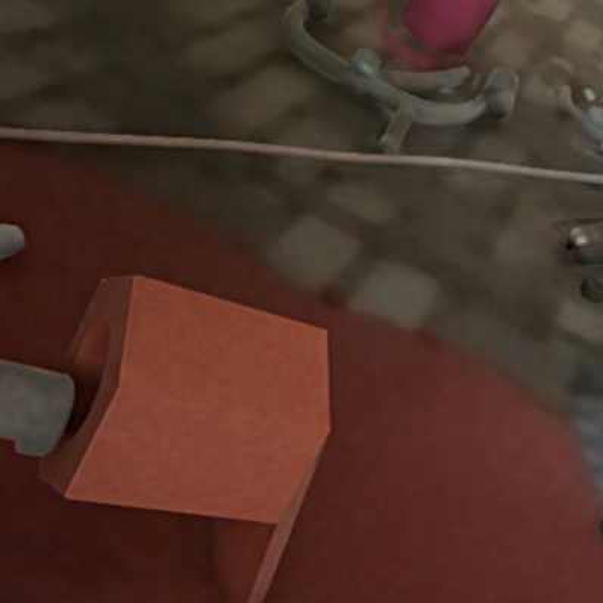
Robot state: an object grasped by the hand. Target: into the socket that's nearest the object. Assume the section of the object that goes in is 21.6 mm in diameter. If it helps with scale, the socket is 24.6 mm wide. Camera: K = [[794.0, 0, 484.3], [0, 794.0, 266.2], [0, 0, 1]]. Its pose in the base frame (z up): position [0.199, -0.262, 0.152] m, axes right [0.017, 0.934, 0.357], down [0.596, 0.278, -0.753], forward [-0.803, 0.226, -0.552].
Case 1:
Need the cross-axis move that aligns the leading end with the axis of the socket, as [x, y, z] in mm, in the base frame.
[-2.2, 2.5, 10.1]
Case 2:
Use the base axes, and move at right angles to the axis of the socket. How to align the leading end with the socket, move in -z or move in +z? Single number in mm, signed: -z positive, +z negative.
-10
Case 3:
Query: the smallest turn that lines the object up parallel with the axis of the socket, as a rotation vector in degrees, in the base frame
[1, 1, 0]
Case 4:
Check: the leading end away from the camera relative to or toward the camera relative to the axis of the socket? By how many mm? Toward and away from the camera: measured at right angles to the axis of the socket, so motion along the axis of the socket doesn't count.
away, 7 mm
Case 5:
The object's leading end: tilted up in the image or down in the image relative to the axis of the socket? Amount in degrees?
down, 1.4 degrees
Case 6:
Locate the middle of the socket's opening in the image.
(84, 378)
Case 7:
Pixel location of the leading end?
(59, 416)
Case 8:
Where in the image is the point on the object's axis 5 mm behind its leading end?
(32, 410)
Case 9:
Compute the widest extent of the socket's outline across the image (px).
129 px
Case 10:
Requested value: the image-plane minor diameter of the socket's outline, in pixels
32 px
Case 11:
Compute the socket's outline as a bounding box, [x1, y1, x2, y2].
[59, 318, 110, 441]
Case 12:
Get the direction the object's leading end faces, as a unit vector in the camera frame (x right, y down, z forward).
[0.73, 0.32, 0.60]
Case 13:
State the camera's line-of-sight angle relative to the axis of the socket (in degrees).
76.5 degrees
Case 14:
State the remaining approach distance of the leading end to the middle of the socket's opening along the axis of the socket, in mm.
1 mm
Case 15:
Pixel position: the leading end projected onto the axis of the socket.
(80, 377)
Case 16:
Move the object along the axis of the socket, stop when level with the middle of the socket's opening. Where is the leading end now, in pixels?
(62, 416)
